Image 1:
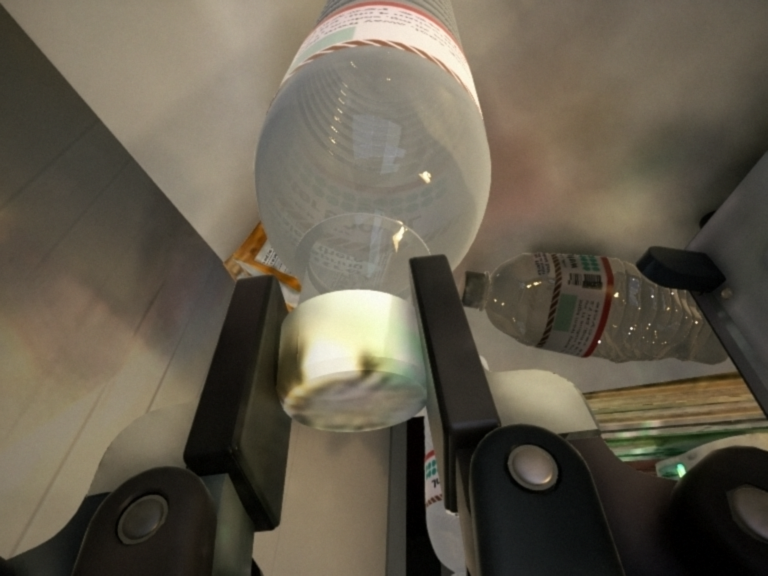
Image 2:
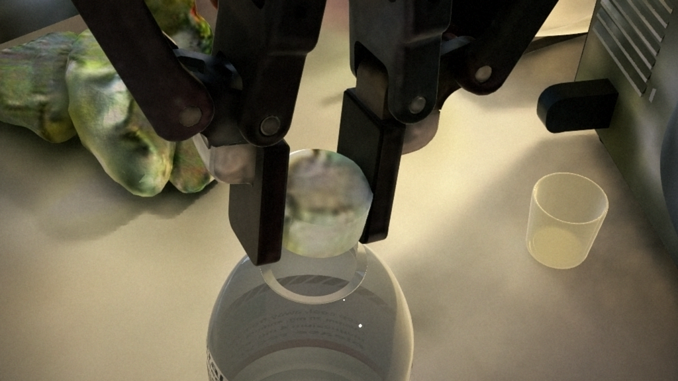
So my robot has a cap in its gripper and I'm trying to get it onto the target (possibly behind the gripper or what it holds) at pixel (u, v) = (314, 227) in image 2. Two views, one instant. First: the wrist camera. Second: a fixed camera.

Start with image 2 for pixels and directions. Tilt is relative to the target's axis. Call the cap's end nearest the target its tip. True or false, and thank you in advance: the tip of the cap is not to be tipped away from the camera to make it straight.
True

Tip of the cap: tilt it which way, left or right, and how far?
8° to the right

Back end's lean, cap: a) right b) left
a
